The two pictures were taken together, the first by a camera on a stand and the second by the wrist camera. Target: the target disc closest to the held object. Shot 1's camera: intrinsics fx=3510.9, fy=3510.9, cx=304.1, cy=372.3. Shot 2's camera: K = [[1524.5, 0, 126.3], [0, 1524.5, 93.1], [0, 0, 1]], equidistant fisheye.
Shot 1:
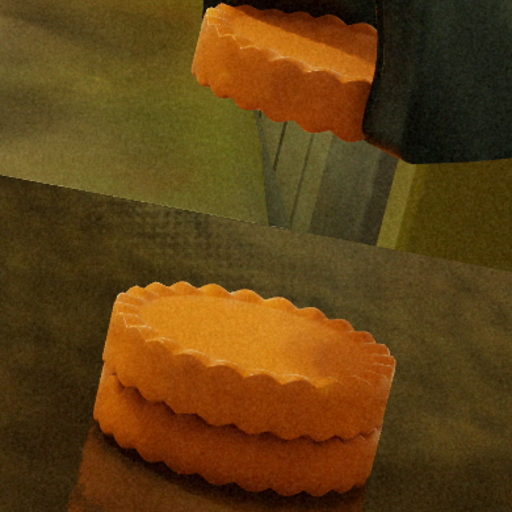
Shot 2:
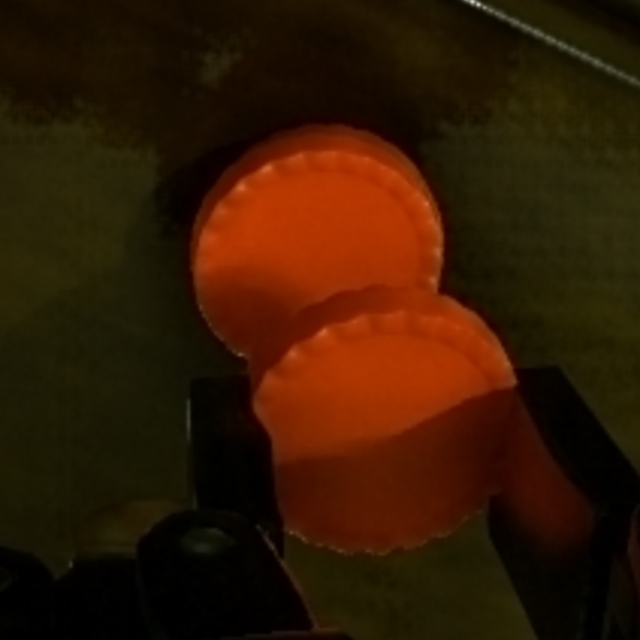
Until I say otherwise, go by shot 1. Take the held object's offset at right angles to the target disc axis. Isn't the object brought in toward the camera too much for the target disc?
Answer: No
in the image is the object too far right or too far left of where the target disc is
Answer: too far right
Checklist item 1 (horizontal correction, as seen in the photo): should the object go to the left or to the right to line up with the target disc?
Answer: Left
